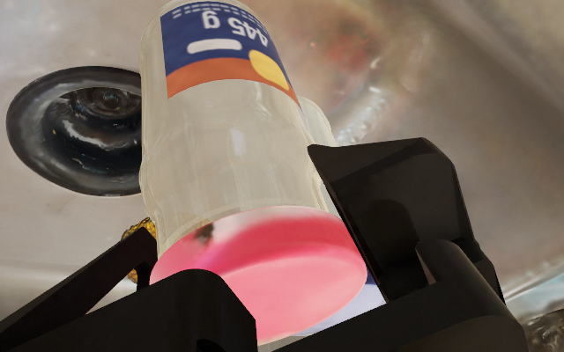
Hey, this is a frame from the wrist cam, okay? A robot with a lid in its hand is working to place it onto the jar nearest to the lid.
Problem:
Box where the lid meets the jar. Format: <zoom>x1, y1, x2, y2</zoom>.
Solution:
<zoom>80, 52, 380, 352</zoom>
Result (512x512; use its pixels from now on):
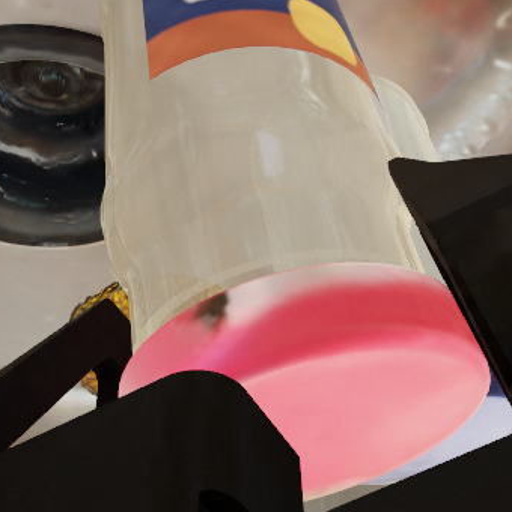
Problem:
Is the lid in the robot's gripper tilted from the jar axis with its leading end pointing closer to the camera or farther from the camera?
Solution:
farther
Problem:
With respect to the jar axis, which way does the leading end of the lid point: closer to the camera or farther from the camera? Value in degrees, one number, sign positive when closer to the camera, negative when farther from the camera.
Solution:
-3
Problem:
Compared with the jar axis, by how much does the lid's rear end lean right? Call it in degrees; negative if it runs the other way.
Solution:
+1
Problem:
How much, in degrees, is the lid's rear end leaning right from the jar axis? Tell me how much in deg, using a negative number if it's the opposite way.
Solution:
+1
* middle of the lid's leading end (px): (297, 366)
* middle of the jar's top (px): (290, 341)
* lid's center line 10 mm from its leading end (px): (307, 409)
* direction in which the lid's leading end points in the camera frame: [-0.25, -0.71, 0.65]
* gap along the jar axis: 0.0061 m
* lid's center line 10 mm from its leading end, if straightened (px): (307, 411)
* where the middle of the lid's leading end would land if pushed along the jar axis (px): (291, 341)
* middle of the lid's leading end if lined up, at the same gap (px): (296, 366)
